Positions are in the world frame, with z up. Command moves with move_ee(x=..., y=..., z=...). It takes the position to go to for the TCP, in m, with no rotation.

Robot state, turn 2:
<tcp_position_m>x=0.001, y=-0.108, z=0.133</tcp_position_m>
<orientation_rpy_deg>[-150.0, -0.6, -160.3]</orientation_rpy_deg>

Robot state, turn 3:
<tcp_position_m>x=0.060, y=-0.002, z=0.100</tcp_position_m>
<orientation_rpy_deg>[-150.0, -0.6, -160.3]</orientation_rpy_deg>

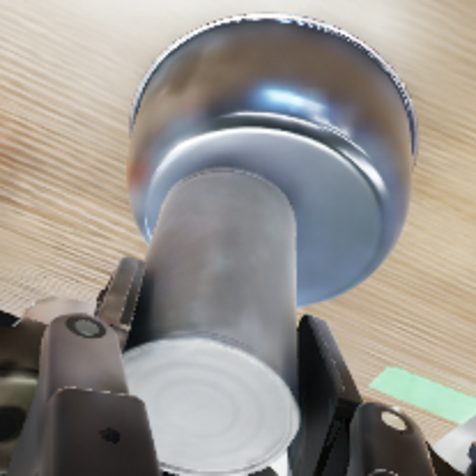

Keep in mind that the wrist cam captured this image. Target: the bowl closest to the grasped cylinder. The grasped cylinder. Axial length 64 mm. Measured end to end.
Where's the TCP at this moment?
x=0.060, y=-0.002, z=0.100
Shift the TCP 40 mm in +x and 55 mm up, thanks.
move_ee(x=0.100, y=-0.002, z=0.155)
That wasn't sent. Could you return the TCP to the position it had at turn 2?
move_ee(x=0.001, y=-0.108, z=0.133)
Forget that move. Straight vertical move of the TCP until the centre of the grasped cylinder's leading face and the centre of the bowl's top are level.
move_ee(x=0.060, y=-0.002, z=0.089)
